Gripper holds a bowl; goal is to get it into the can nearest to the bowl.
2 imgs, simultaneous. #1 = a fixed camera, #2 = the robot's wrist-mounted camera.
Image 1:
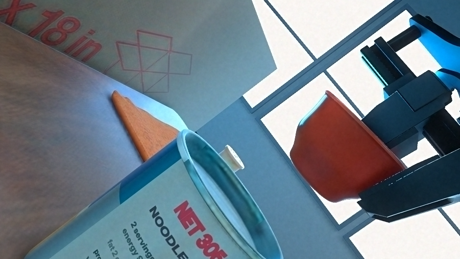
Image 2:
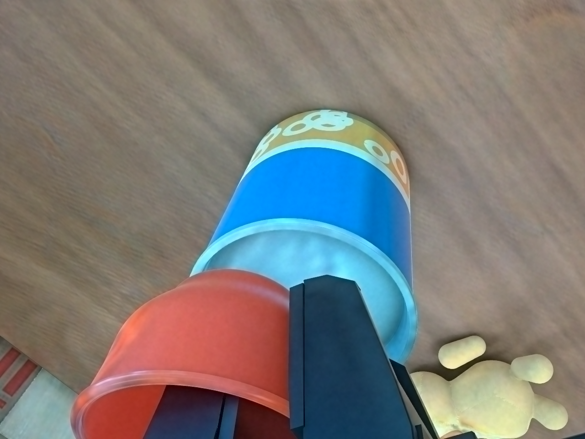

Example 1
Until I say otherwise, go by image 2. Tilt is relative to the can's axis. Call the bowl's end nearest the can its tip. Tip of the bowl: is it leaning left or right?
Left.
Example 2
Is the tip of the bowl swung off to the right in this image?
No.
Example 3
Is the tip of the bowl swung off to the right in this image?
No.
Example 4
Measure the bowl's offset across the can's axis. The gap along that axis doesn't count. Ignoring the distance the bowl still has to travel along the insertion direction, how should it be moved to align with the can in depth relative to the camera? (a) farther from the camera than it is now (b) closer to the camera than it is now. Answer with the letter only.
a
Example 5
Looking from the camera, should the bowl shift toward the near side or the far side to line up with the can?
Far side
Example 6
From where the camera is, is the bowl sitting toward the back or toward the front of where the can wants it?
front
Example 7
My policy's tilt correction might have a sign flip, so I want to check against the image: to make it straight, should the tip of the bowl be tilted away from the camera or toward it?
The tip should be tilted away from the camera.
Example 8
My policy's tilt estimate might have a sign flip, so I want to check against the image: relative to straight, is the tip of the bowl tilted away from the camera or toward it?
The tip is tilted toward the camera.
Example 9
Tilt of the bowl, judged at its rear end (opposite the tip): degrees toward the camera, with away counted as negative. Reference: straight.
-9°
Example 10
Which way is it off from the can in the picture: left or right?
Left
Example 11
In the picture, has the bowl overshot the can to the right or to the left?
It has overshot to the left.
